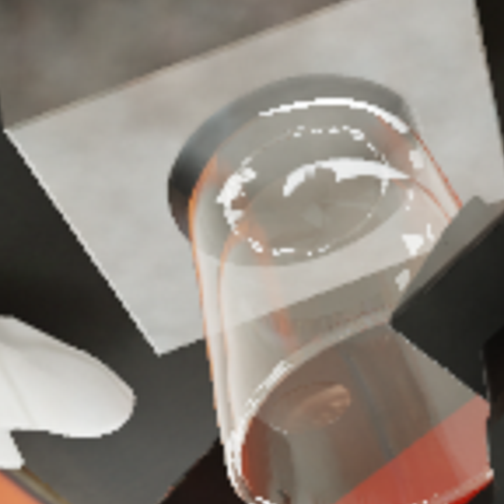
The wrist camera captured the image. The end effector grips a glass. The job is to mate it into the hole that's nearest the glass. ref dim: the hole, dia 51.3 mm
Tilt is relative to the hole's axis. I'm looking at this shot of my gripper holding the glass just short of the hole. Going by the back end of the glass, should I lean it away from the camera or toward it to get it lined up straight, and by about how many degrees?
Away from the camera, 5°
